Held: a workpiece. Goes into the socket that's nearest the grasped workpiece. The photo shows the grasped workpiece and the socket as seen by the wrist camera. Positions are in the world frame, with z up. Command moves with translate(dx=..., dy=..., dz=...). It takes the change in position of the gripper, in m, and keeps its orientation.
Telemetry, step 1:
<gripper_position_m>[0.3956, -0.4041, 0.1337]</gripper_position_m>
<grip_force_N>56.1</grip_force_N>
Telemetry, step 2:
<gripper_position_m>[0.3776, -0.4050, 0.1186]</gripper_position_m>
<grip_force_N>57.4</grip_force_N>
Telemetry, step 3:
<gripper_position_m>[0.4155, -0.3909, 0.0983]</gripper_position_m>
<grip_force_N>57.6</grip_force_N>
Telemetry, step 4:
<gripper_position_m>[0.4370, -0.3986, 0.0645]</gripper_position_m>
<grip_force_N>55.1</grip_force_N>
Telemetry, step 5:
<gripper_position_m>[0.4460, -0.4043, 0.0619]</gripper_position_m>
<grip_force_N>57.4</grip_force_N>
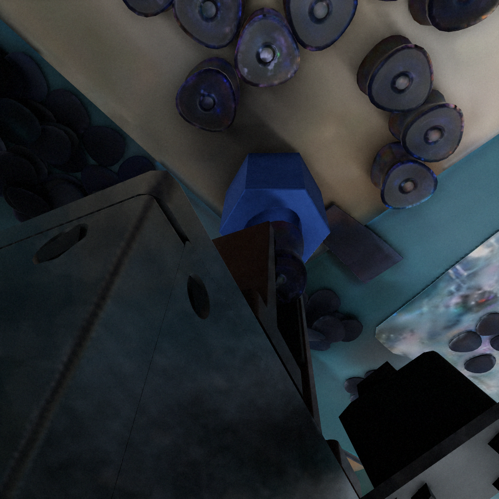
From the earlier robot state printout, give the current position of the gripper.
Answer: [0.4460, -0.4043, 0.0619]
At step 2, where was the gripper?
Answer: [0.3776, -0.4050, 0.1186]
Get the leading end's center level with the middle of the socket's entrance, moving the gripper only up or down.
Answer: translate(dx=0.0000, dy=0.0000, dz=-0.0118)
